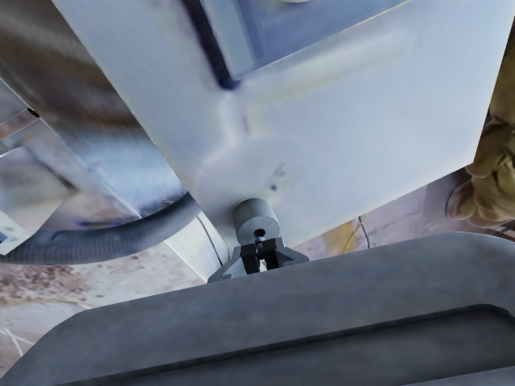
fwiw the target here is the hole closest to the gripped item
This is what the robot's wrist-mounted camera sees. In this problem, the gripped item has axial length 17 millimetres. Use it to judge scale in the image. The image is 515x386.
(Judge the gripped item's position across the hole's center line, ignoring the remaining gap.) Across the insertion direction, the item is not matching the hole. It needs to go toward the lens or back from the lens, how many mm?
Toward the lens, 2.9 mm.
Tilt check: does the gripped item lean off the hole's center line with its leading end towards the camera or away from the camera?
Away
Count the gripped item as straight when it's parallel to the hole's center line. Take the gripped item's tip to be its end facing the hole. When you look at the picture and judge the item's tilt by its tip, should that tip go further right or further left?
The tip should go further left.
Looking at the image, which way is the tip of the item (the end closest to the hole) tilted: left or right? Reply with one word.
right
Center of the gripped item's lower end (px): (259, 241)
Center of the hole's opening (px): (259, 233)
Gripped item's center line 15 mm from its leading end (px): (261, 255)
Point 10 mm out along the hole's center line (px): (262, 243)
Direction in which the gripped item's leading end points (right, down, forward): [-0.04, -0.45, 0.89]
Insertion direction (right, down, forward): [-0.25, -0.52, 0.82]
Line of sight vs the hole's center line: 45.3°
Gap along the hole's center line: 4.6 mm
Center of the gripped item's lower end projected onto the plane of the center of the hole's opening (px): (258, 236)
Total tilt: 13.2°
